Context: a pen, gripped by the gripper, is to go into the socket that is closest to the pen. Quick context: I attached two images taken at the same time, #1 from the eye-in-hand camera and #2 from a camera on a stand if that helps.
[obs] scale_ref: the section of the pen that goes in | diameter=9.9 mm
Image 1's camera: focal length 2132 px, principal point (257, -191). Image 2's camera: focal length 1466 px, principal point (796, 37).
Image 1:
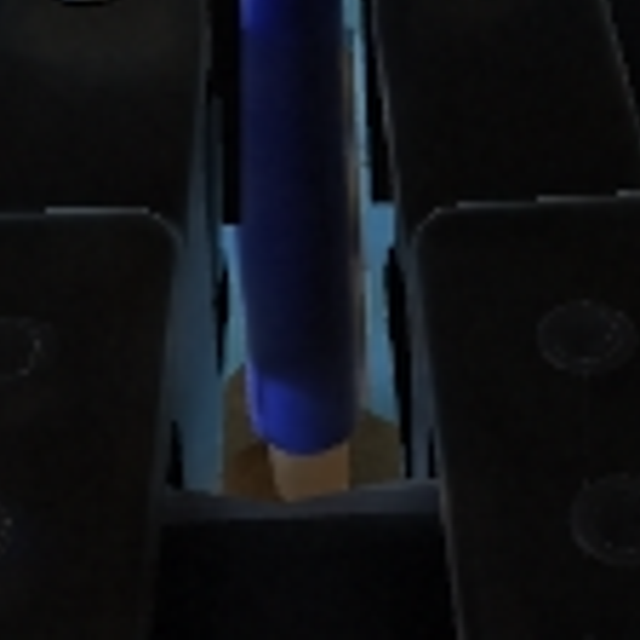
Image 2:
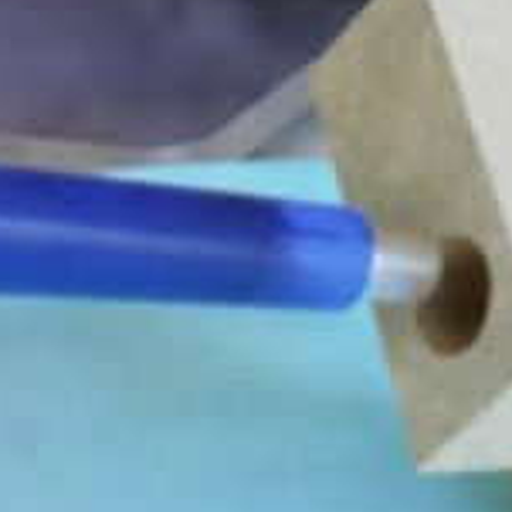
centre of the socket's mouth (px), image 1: (284, 484)
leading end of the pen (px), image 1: (311, 484)
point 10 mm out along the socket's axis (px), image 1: (279, 407)
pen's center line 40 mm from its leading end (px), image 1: (293, 140)
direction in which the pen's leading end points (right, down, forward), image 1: [0.05, 0.85, 0.52]
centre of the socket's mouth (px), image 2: (451, 295)
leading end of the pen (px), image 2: (425, 266)
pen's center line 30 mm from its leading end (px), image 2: (118, 243)
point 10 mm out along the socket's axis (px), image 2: (362, 289)
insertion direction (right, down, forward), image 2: [0.64, 0.18, 0.75]
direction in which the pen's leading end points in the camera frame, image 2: [0.64, 0.18, 0.75]
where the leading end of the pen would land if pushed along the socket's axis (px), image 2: (442, 268)
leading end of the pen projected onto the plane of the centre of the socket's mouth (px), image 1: (312, 499)
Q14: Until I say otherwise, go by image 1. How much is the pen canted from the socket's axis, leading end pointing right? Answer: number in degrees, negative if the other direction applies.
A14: 0
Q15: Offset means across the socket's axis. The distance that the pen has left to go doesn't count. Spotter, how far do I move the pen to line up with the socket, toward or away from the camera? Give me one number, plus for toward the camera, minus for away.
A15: -1.9 mm
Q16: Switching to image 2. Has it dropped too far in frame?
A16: No
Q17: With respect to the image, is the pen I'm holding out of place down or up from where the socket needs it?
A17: up
